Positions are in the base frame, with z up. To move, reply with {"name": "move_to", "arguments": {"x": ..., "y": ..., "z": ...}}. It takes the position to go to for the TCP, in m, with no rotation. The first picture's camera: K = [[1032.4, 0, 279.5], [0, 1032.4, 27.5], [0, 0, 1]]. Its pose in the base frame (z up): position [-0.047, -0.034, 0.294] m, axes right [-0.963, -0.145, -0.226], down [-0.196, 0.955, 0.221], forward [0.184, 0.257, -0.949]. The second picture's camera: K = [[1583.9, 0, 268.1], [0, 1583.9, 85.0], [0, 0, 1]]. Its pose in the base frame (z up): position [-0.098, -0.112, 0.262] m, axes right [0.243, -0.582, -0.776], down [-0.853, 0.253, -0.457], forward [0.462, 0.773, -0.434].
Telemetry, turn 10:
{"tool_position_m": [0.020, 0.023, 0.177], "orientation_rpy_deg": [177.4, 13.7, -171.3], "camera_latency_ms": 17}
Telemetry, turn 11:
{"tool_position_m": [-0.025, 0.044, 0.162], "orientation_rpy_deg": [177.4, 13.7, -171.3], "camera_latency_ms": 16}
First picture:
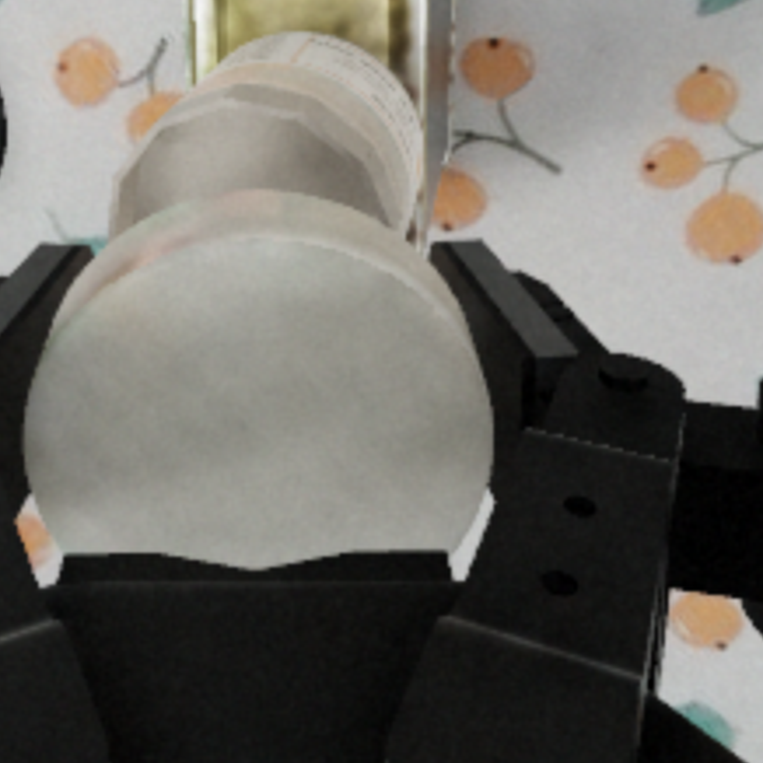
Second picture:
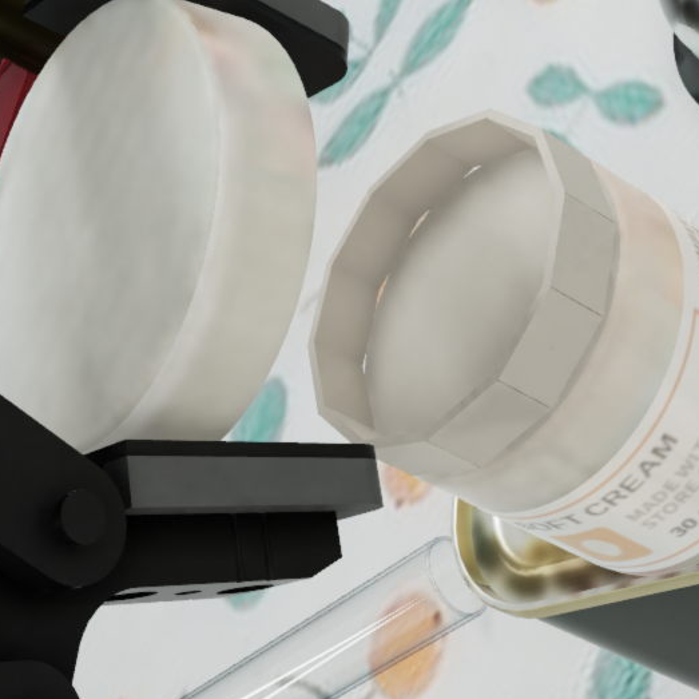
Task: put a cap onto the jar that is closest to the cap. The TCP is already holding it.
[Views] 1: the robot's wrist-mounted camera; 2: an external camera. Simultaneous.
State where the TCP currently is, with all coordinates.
[-0.025, 0.044, 0.162]
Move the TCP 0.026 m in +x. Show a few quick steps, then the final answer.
Now at [-0.025, 0.044, 0.162]
Move by [0.026, 0.000, 0.000]
x: -0.025 + 0.026 = 0.001
y: 0.044 + 0.000 = 0.044
z: 0.162 + 0.000 = 0.162
So: {"name": "move_to", "arguments": {"x": 0.001, "y": 0.044, "z": 0.162}}
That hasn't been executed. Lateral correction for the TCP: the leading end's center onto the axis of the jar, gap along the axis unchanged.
{"name": "move_to", "arguments": {"x": -0.013, "y": 0.043, "z": 0.162}}
